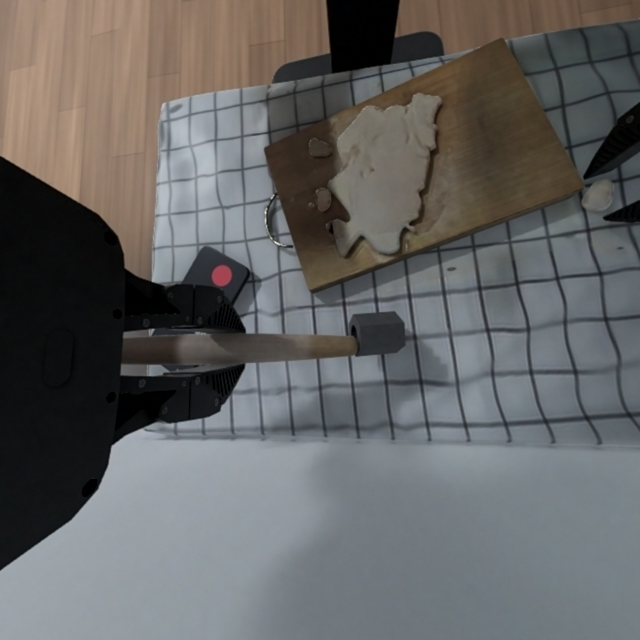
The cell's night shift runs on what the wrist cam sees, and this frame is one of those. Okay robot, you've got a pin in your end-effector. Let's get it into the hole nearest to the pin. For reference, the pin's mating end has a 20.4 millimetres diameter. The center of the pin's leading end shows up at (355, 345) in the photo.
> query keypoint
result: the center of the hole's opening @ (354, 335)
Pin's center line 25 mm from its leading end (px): (329, 346)
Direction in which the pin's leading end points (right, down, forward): [0.99, 0.00, 0.15]
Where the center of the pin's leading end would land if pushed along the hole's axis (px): (357, 345)
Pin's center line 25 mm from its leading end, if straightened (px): (329, 348)
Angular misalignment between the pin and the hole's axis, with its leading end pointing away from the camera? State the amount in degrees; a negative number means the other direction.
1
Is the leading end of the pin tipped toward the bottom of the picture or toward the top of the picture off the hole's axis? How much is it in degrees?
4° down
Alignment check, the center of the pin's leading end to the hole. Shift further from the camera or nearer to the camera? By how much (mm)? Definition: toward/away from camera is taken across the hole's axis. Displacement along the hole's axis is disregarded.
Hard to tell from this view: probably between 3.0 mm further and 18.0 mm further. I'd look again from closer, or from another side.
